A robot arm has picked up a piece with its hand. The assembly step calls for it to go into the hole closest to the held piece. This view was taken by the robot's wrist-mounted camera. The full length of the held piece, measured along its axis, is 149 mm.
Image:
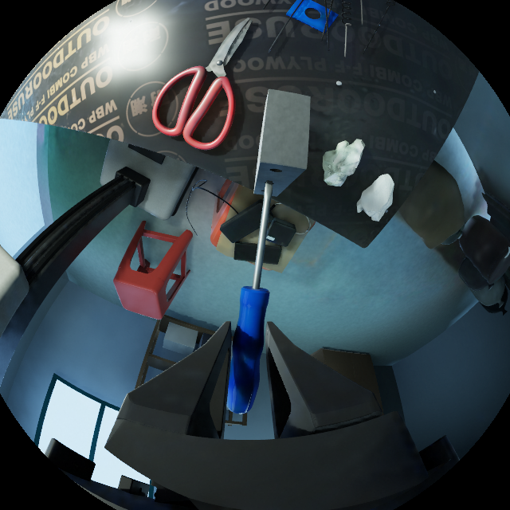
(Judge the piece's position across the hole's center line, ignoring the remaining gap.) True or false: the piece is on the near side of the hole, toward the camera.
True
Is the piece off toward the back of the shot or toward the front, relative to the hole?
Toward the front
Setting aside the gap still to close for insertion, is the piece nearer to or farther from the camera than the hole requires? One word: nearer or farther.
nearer
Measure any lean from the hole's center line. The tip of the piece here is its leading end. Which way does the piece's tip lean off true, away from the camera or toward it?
Away
